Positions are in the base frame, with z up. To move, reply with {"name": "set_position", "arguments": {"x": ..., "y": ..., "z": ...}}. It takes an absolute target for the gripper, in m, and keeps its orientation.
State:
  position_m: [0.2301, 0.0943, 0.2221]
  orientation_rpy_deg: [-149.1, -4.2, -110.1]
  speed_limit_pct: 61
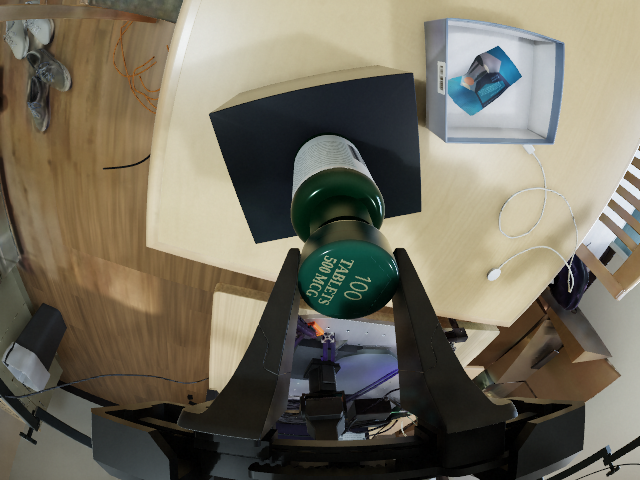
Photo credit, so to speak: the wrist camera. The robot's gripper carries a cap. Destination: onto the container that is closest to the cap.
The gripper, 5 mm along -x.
{"name": "set_position", "arguments": {"x": 0.2251, "y": 0.0943, "z": 0.2221}}

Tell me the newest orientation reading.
[-149.1, -4.2, -110.1]

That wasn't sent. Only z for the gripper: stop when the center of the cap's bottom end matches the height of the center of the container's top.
{"name": "set_position", "arguments": {"x": 0.2301, "y": 0.0943, "z": 0.2117}}
